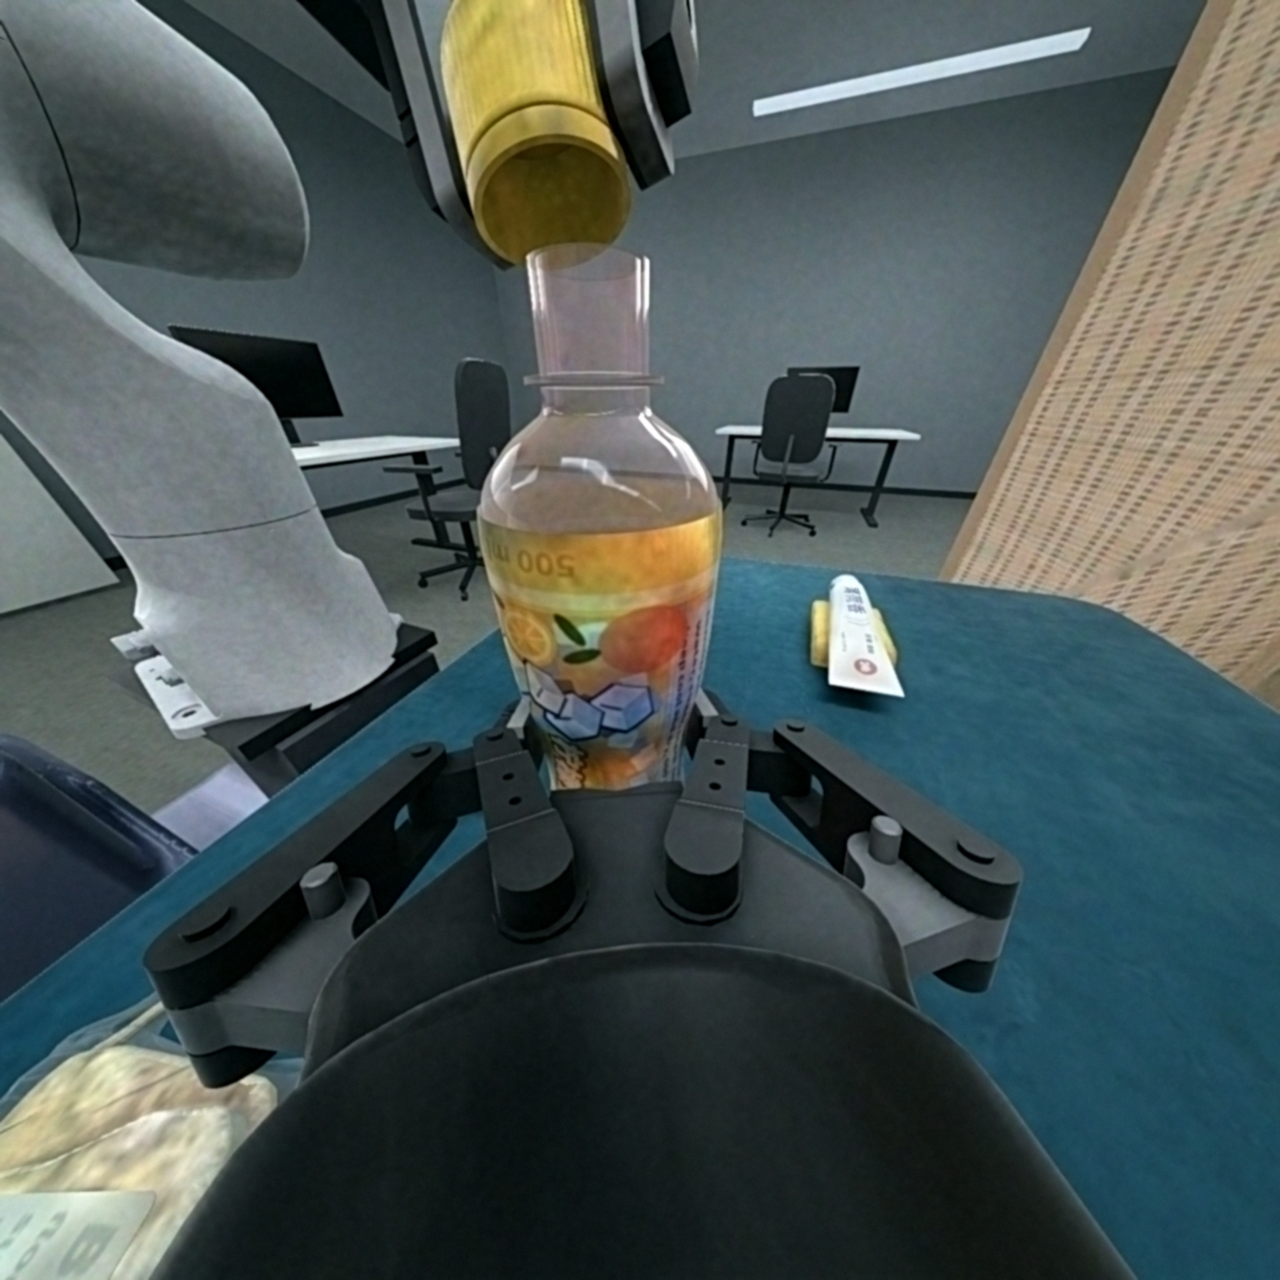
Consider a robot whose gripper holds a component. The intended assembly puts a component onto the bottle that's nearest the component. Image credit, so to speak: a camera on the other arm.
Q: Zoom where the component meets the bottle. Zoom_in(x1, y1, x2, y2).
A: zoom_in(240, 0, 690, 450)
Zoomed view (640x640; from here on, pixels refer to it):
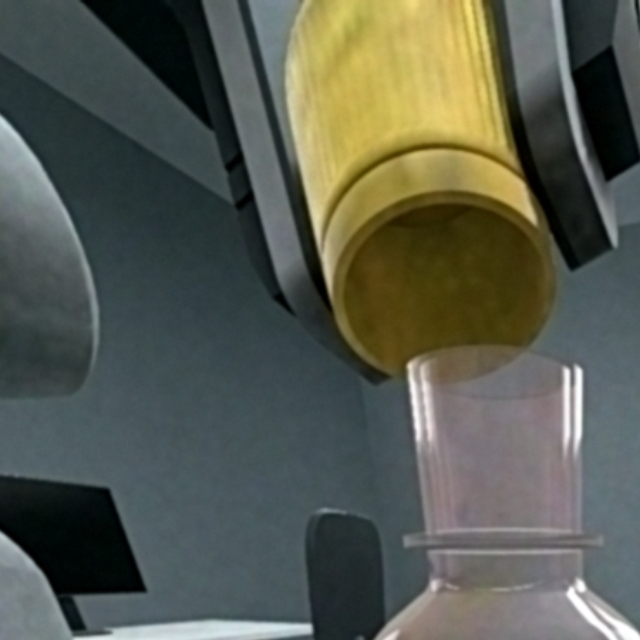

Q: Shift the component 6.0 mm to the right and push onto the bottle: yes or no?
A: No. Swing the component's upper end 9 degrees to the right and 17 degrees nearer to the camera, pivoting on its lower end. Then make that move, and push it straight on.

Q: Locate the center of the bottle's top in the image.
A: (495, 375)

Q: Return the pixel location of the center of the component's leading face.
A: (447, 306)

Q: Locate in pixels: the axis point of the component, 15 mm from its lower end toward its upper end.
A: (419, 160)

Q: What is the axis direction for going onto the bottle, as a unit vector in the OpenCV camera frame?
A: [0.00, 0.84, 0.54]

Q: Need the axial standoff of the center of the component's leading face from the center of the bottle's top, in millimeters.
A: 6.7

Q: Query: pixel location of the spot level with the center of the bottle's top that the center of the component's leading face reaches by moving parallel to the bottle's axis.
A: (453, 373)

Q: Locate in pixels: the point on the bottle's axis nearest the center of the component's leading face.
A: (492, 308)

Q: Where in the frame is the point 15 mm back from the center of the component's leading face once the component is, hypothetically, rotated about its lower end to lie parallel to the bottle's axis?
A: (433, 127)
